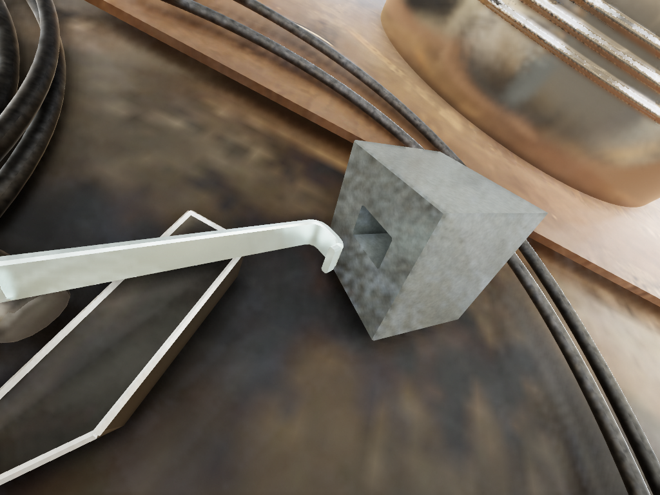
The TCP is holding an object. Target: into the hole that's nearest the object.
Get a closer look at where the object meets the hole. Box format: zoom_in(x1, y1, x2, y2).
zoom_in(50, 10, 460, 420)
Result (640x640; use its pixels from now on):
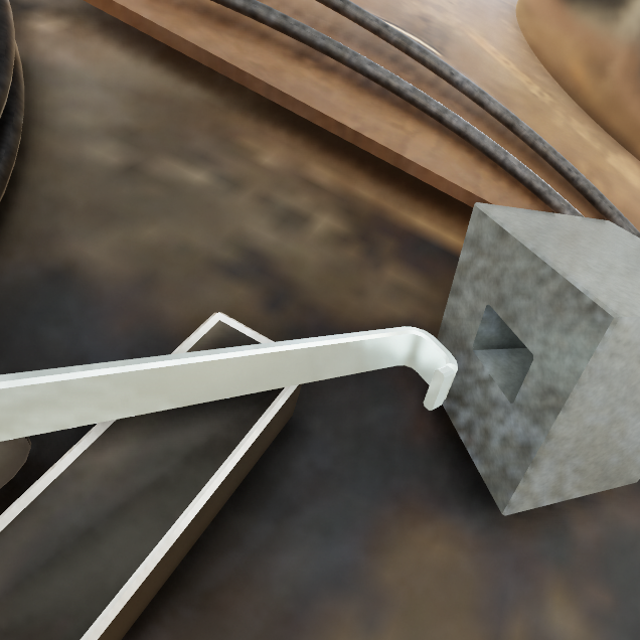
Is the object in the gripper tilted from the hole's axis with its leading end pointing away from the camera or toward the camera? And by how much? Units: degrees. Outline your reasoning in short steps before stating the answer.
If it were straight, the object would be seen about 65° from end-on
It's seen about 51° from end-on
Its back end leans 65 - 51 = 14° toward the camera, so its leading end points away from the camera
Answer: away, 14°
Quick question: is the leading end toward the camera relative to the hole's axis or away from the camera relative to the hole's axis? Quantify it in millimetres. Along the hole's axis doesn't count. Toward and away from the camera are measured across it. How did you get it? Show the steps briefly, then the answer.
Leading end at (438, 362), hole at (499, 352)
Gap along the axis ≈ 13.2 mm
Pushed straight in, it lands at (496, 359)
Its miss has a component of 3.2 px away from the camera
Scale that way ≈ 2.77 px/mm
Offset = 3.2 / 2.77 = 1.2 mm
Answer: away, 1.2 mm
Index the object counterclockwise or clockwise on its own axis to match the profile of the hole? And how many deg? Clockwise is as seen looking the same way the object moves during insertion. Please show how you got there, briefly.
Across its leading end, its midline runs from (432, 379) to (444, 344)
Matched to the hole, that would run from (432, 379) to (444, 344)
So it's rolled about 0°
Answer: 0°
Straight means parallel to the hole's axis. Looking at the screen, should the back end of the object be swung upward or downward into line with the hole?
upward
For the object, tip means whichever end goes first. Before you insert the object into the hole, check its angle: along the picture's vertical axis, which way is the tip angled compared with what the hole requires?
Up
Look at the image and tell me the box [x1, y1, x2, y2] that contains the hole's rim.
[471, 302, 535, 405]
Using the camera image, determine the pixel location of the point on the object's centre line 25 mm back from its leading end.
(313, 387)
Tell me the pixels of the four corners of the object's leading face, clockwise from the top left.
(426, 326), (465, 364), (450, 399), (415, 361)
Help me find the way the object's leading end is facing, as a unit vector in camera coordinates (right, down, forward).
[0.76, -0.16, 0.62]
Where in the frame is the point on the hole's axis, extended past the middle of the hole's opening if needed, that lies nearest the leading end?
(440, 354)
